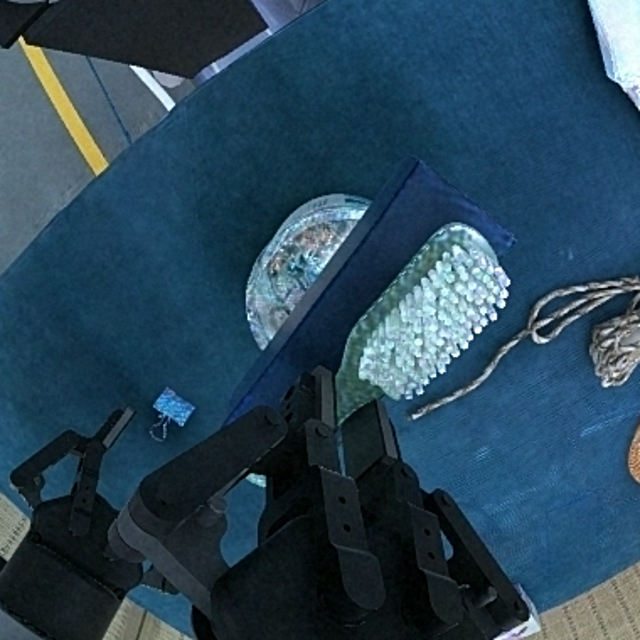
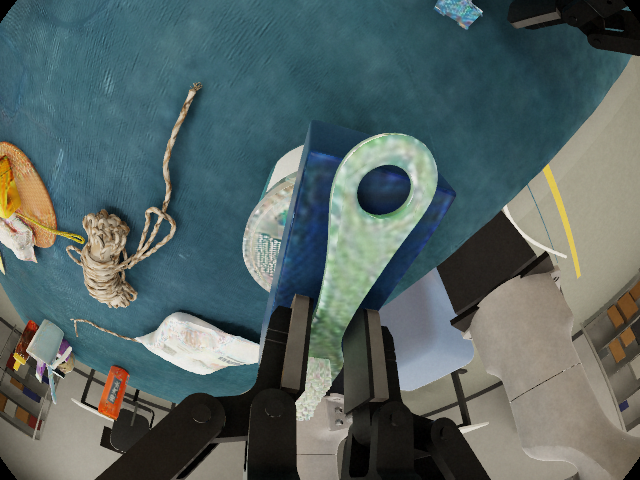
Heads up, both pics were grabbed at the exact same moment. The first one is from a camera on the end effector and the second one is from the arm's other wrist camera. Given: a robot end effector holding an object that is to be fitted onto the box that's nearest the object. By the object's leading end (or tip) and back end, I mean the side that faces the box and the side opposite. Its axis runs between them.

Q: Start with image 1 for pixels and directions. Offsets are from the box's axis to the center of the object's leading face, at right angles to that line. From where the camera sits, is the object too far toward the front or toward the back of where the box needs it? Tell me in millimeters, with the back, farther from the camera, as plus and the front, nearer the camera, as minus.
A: +10.4 mm

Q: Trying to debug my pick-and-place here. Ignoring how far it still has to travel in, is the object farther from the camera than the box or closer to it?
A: Farther

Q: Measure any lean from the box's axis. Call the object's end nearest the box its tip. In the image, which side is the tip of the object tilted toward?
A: Right

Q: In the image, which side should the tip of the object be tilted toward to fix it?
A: Left

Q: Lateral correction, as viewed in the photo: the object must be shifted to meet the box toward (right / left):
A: Right

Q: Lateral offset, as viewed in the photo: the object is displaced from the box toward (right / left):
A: Left

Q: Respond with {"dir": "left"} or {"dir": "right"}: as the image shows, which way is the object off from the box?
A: {"dir": "left"}

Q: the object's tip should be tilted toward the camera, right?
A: no
